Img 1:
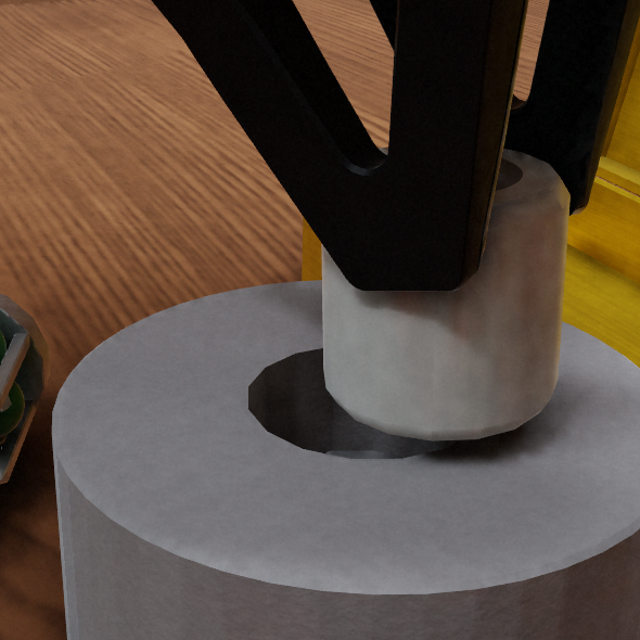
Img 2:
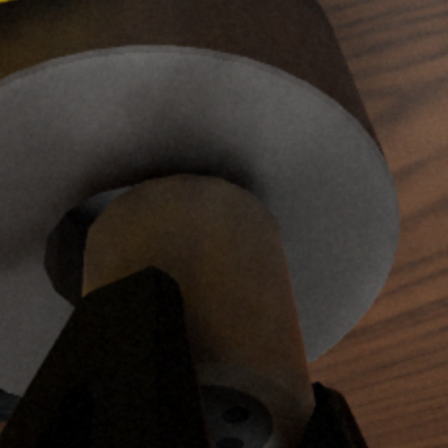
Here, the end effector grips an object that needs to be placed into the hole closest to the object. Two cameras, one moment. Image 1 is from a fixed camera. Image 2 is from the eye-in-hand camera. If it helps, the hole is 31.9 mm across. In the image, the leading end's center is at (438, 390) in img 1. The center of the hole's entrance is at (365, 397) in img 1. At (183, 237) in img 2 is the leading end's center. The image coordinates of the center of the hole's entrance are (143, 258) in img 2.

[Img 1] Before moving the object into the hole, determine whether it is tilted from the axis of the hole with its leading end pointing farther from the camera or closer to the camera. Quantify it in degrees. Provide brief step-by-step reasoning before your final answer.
Leading end at (438, 390)
10 mm back along its center line: (440, 321)
If it were straight, that would be at (443, 321)
The difference has a component of 0.5 px farther from the camera
At about 3.25 px/mm, that's 0.5 / 3.25 = 0.2 mm
Its tail end leans asin(0.2 / 10) = 1° that way, so its leading end points closer to the camera
Answer: 1 deg closer

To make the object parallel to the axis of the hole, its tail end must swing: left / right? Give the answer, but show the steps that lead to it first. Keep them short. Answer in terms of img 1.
Leading end at (438, 390)
10 mm back along its center line: (440, 321)
If it were straight, that would be at (443, 321)
The difference has a component of 3.1 px left
At about 7.82 px/mm, that's 3.1 / 7.82 = 0.4 mm
Its tail end leans asin(0.4 / 10) = 2° that way, so its leading end points right
Answer: Right

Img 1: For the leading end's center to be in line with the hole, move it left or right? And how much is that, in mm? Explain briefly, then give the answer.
Leading end at (438, 390), hole at (365, 397)
Gap along the axis ≈ 3.5 mm
Pushed straight in, it lands at (436, 414)
Its miss has a component of 72.3 px right
Scale that way ≈ 7.45 px/mm
Offset = 72.3 / 7.45 = 9.7 mm
Answer: 9.7 mm left

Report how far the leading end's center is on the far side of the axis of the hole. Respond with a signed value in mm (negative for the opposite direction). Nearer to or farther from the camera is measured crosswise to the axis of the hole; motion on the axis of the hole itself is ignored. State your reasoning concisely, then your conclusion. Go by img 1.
Img 1: leading end at (438, 390), hole at (365, 397)
Img 2: leading end at (183, 237), hole at (143, 258)
Let g be the gap along the axis, d the offset away from img 1's camera, and s the offset to the right in img 1
s ≈ 9.7 mm
In img 1 it looks 1.3 mm out along the axis: 0.88 g + 0.48 d - 0.02 s = 1.3
In img 2 it looks 6.4 mm across the axis (right is positive): -0.95 d + 0.32 s = 6.4
Solving: g = 3.6 mm, d = -3.5 mm
Answer: -3.5
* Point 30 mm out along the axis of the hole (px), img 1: (374, 187)
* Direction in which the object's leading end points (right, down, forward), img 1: [0.02, 0.92, 0.38]
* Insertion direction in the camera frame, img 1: [-0.02, 0.92, 0.40]
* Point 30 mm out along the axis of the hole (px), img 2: (154, 439)
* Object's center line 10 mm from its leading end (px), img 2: (187, 293)
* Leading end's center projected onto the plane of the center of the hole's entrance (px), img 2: (181, 219)
